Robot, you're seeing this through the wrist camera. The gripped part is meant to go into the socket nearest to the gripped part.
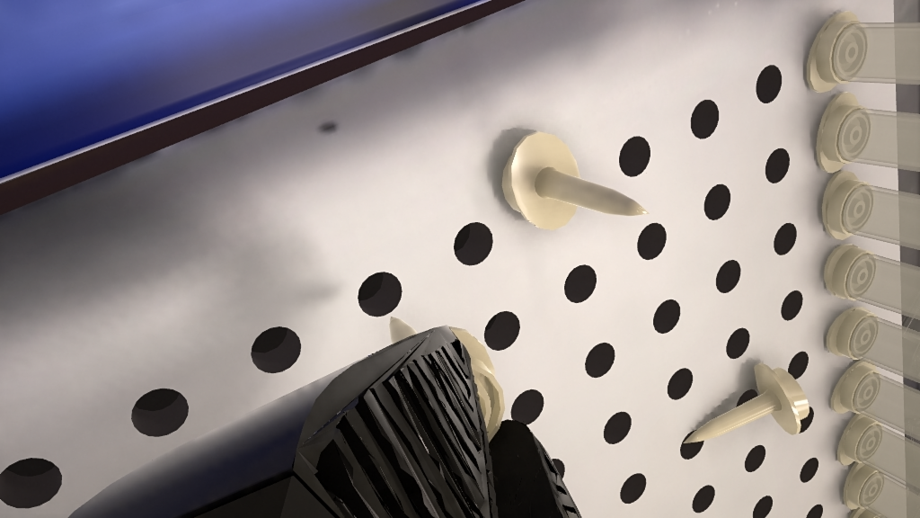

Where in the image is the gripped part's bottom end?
x=390, y=316

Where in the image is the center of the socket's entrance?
x=380, y=294

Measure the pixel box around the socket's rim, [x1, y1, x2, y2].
[357, 271, 402, 316]

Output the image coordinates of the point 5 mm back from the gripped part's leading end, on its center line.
x=396, y=326

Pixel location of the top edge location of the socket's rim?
x=379, y=271

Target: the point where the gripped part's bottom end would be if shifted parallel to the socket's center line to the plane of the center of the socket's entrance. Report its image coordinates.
x=364, y=293

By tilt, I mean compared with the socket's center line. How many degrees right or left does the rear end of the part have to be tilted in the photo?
9° right.

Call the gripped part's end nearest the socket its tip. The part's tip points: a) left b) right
b

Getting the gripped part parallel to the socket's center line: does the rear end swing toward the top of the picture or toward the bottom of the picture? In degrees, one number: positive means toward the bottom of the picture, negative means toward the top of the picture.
-1

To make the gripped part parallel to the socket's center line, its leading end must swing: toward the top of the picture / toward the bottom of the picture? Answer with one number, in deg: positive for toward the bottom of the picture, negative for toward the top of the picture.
1

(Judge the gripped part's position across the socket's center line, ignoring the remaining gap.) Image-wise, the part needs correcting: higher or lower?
Lower

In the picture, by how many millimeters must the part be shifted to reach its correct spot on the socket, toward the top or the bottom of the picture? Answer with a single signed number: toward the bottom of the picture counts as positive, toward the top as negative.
+0.9 mm
